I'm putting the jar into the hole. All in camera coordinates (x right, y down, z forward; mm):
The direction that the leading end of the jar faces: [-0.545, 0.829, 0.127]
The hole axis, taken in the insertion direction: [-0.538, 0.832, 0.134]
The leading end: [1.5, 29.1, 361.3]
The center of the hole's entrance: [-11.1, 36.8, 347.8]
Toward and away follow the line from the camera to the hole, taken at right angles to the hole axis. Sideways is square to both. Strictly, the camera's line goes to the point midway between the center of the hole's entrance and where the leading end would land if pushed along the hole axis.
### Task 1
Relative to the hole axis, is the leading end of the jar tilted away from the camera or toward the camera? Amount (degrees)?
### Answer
Toward, 0.4°
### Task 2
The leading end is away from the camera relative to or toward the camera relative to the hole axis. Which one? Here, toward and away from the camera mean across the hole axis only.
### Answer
Away
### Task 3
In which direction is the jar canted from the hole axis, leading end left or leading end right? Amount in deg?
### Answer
Left, 0.4°
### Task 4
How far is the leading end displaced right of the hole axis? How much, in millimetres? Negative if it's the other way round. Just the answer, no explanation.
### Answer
+6
